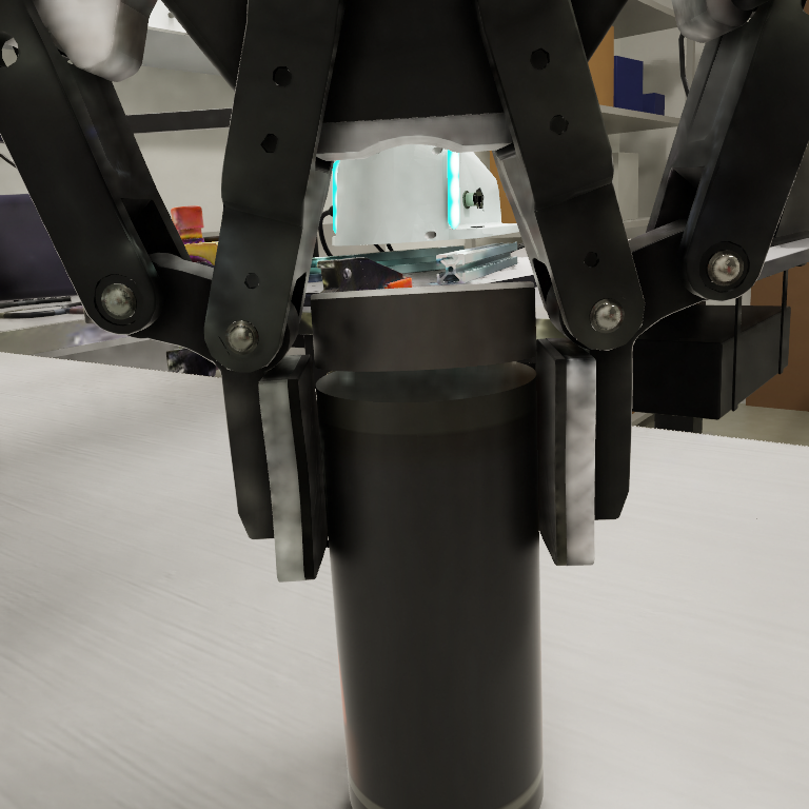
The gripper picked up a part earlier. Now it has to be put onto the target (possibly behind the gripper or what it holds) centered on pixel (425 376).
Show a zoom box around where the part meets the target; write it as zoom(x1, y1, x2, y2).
zoom(300, 190, 670, 560)
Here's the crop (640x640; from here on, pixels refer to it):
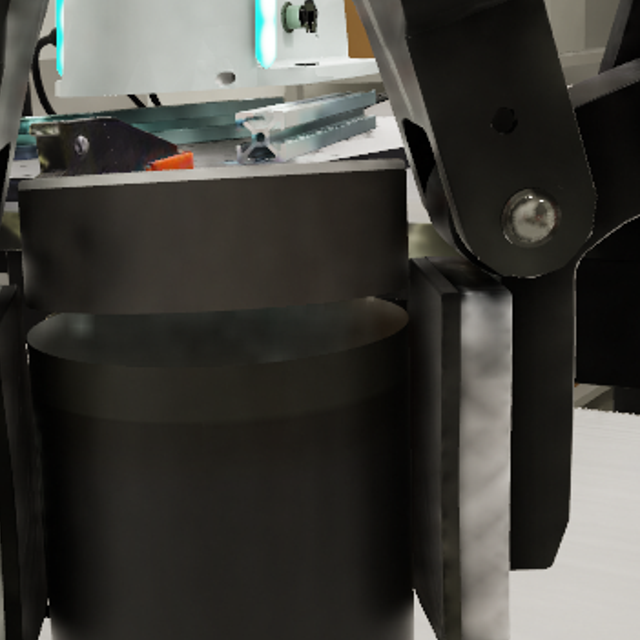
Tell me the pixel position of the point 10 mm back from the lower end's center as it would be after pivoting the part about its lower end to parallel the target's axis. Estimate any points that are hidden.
(211, 199)
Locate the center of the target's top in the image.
(216, 322)
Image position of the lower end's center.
(216, 293)
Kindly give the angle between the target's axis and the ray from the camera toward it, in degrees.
78.3
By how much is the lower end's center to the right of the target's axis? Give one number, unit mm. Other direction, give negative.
0
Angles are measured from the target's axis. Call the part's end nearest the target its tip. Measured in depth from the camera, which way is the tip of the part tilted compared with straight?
Toward the camera
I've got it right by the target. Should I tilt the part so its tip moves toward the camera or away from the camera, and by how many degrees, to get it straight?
Tip away from the camera, 5.8°
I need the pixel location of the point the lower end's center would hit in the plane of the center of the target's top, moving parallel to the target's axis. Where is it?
(218, 321)
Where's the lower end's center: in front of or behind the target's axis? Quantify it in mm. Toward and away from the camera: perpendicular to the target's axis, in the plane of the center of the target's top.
1 mm behind
